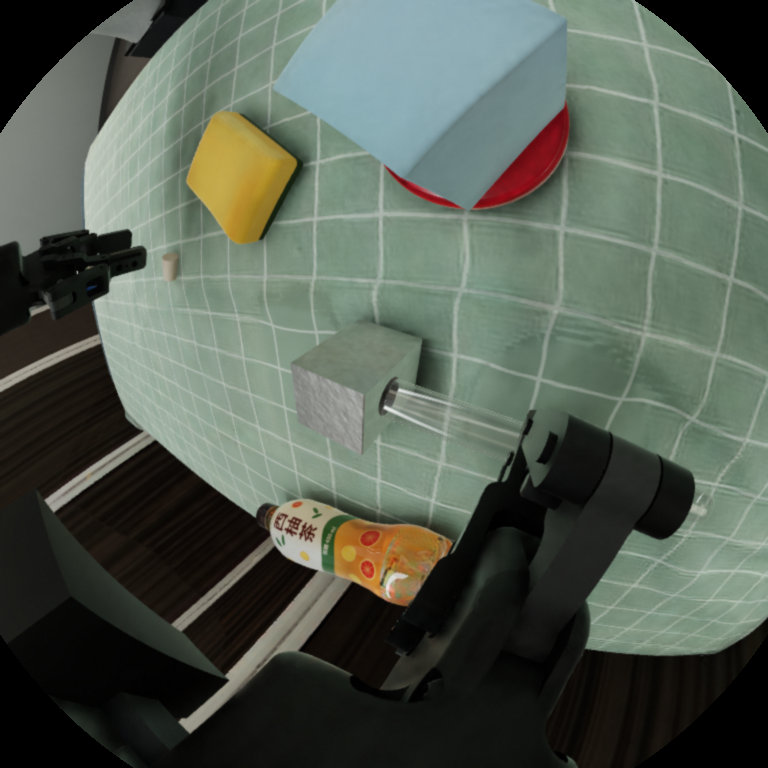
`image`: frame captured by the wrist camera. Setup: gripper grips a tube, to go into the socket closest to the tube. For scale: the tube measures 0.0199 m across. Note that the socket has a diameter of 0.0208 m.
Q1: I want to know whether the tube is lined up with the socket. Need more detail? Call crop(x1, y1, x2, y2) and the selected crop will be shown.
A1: crop(330, 310, 530, 510)
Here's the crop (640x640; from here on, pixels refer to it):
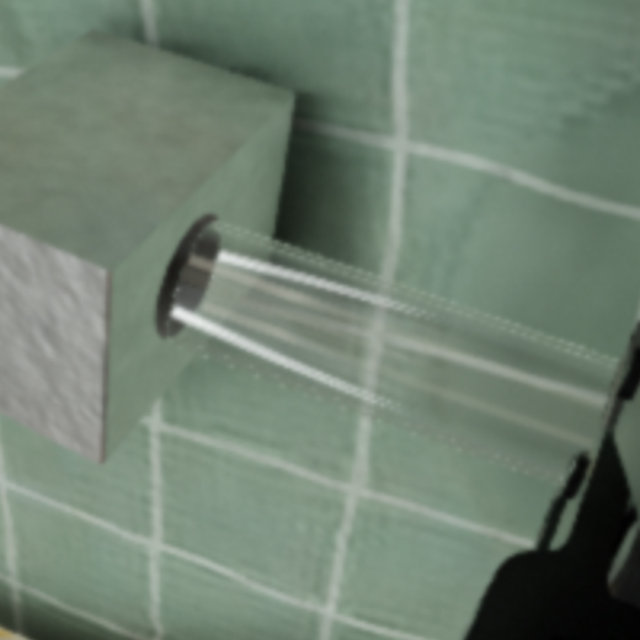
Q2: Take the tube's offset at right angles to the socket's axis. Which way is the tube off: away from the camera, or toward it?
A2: toward
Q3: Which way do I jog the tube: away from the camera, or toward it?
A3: away
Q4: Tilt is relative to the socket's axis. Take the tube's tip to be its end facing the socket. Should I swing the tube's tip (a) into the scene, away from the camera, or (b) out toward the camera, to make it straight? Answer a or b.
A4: a
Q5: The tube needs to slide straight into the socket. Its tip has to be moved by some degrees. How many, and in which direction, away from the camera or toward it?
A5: 5 degrees, away from the camera.
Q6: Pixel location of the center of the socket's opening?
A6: [189, 276]
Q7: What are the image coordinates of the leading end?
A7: [194, 282]
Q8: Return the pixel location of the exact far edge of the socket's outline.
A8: [208, 284]
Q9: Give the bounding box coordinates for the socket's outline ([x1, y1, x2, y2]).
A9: [155, 213, 220, 338]
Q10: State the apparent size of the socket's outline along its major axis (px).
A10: 134 px
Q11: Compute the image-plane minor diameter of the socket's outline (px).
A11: 45 px
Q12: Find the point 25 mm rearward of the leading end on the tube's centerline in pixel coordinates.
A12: [349, 337]
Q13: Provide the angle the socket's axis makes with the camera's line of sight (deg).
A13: 71 degrees
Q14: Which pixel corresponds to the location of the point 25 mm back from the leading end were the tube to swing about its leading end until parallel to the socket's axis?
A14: [344, 343]
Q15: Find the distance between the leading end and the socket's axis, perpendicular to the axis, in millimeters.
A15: 2.6 mm
